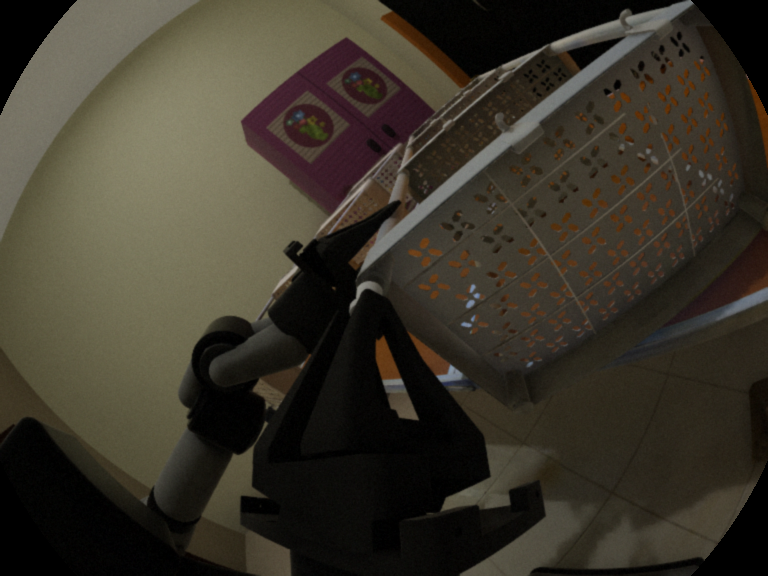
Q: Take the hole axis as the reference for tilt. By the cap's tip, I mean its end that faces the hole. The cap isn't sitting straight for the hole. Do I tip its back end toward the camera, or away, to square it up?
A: Toward

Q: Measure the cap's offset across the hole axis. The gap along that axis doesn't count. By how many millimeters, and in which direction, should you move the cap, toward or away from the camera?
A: 9.0 mm away from the camera

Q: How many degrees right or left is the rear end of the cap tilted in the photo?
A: 10° right.
